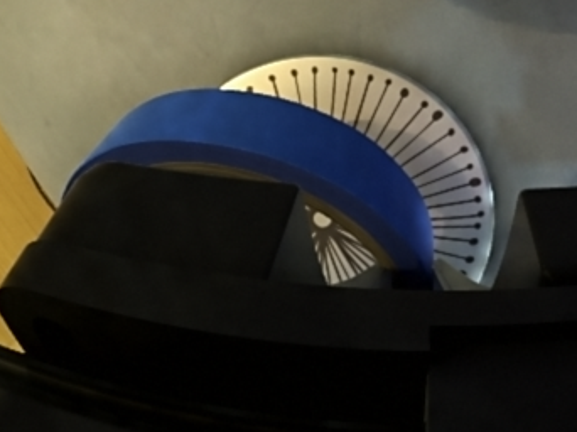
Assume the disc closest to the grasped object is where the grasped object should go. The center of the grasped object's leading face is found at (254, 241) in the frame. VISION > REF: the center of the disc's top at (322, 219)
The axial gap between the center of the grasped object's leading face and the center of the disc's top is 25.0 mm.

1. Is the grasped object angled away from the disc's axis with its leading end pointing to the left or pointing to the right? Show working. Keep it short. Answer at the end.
Leading end at (254, 241)
10 mm back along its center line: (245, 265)
If it were straight, that would be at (247, 249)
The difference has a component of 2.4 px to the left
At about 3.87 px/mm, that's 2.4 / 3.87 = 0.6 mm
Its back end leans asin(0.6 / 10) = 3° that way, so its leading end points to the right
Answer: Right

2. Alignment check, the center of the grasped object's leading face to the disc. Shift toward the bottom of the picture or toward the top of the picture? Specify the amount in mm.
Up, 2.4 mm

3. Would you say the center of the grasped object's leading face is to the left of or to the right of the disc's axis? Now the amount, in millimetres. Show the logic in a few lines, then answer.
Leading end at (254, 241), disc at (322, 219)
Gap along the axis ≈ 25.0 mm
Pushed straight on, it lands at (270, 224)
Its miss has a component of 52.6 px to the left
Scale that way ≈ 3.28 px/mm
Offset = 52.6 / 3.28 = 16.0 mm
Answer: Left, 16.0 mm

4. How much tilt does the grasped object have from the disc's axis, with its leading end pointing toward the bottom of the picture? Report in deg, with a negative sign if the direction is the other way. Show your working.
Leading end at (254, 241)
10 mm back along its center line: (245, 265)
If it were straight, that would be at (247, 249)
The difference has a component of 17.0 px toward the bottom of the picture
At about 3.63 px/mm, that's 17.0 / 3.63 = 4.7 mm
Its back end leans asin(4.7 / 10) = 28° that way, so its leading end points toward the top of the picture
Answer: -28

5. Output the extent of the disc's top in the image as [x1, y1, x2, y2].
[157, 54, 493, 369]

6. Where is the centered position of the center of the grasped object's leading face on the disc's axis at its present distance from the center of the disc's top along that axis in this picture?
(314, 236)
